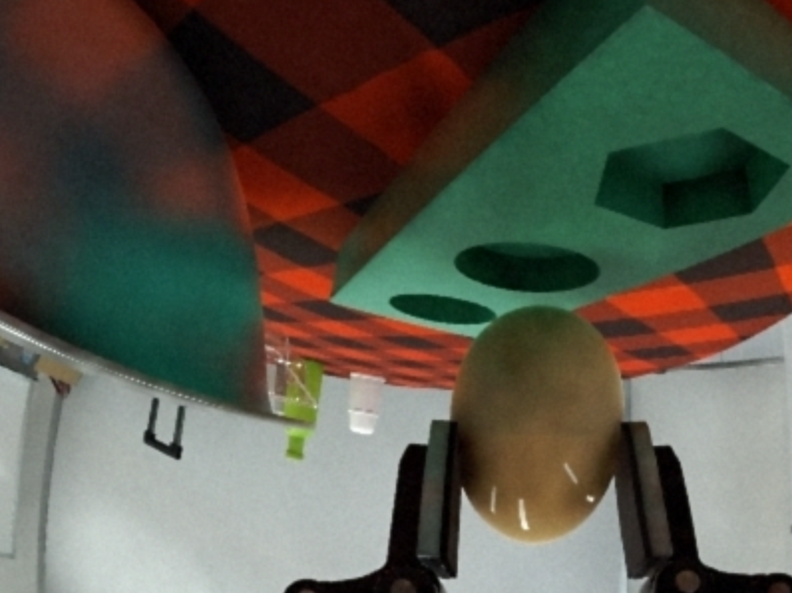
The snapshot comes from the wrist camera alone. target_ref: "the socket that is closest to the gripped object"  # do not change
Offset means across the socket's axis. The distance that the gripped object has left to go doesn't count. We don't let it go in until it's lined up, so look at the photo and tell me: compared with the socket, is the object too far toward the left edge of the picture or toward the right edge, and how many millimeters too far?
Toward the right edge, 6 mm
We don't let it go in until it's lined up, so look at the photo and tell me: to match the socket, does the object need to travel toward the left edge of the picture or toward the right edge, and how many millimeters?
Toward the left edge, 6 mm
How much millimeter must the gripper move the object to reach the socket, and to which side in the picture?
6 mm to the left
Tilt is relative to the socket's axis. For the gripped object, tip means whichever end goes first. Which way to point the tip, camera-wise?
Away from the camera.
